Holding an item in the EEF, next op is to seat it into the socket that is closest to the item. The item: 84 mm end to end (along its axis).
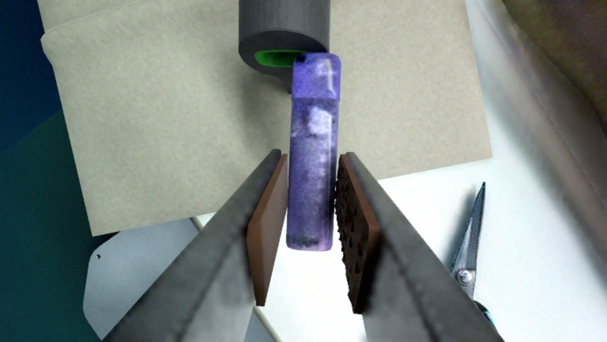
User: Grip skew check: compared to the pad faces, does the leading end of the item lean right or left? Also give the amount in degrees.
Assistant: 0 degrees
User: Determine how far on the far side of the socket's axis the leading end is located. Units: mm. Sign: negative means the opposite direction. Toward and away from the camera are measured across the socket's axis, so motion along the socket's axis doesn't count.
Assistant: -4
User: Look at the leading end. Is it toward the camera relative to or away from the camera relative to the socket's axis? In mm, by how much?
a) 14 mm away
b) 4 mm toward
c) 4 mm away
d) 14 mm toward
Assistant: b
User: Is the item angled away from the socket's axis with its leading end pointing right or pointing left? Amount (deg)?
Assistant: right, 1 degree
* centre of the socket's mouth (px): [284, 59]
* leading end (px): [317, 57]
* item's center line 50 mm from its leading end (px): [312, 172]
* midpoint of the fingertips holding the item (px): [311, 180]
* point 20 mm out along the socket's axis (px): [283, 103]
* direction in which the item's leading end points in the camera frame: [0.04, -1.00, -0.03]
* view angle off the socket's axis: 63 degrees
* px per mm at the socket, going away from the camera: 1.1
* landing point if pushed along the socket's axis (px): [317, 55]
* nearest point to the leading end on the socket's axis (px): [284, 61]
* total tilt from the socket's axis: 1 degree
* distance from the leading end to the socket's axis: 15 mm
